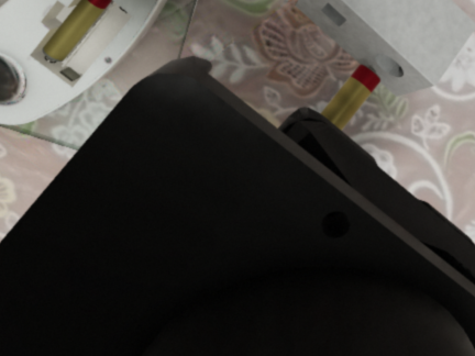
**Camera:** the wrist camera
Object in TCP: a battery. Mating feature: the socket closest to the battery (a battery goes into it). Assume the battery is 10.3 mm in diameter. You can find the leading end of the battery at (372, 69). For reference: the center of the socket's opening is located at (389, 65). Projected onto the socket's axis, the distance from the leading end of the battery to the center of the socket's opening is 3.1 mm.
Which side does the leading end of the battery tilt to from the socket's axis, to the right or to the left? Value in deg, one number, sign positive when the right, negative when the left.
+1
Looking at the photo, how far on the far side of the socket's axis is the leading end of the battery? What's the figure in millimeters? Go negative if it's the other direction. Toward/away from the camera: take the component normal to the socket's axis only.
+4.7
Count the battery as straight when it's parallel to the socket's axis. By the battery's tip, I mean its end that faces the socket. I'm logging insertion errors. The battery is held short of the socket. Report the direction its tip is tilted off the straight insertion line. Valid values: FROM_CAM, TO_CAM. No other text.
TO_CAM
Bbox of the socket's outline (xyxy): [375, 53, 403, 77]
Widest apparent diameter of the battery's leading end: 25 px
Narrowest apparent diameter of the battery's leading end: 5 px
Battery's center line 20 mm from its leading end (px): (340, 110)
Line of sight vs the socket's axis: 65°
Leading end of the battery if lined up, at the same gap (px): (384, 71)
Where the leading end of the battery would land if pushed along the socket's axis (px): (377, 63)
